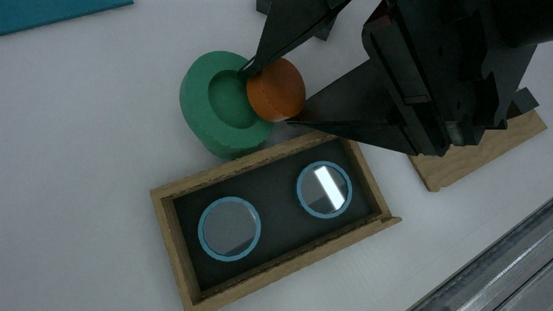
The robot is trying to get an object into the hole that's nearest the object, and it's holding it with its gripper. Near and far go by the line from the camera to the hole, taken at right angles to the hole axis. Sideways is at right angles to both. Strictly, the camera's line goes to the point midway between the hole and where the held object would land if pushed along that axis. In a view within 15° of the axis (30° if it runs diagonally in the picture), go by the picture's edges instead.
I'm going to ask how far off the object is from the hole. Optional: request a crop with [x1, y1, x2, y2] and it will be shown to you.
[180, 10, 340, 170]
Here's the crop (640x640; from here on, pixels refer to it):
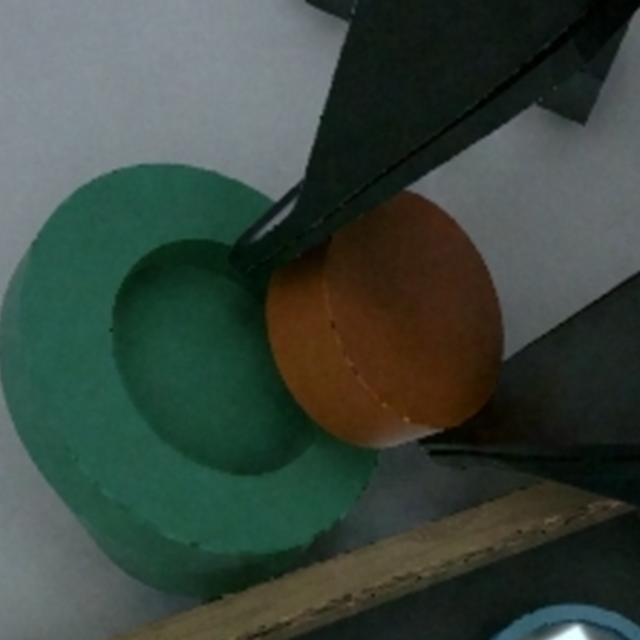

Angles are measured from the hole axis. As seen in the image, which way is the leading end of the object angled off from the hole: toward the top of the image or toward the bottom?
top

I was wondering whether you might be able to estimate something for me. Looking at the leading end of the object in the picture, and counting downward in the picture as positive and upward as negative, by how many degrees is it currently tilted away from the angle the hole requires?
-4°

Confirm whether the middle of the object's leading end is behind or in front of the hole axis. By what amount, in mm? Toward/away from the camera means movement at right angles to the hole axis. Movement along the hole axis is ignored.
Behind, 17.2 mm

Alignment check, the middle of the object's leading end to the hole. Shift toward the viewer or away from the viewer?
Toward
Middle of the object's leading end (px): (360, 338)
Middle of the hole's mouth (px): (229, 356)
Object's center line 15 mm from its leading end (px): (422, 308)
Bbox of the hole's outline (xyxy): [111, 239, 330, 475]
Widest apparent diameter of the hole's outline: 254 px
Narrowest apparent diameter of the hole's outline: 198 px
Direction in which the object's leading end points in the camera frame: [-0.64, 0.09, 0.76]
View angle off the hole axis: 36°

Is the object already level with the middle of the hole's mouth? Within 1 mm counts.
No
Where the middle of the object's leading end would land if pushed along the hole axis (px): (329, 357)
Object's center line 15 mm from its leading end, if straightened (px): (419, 301)
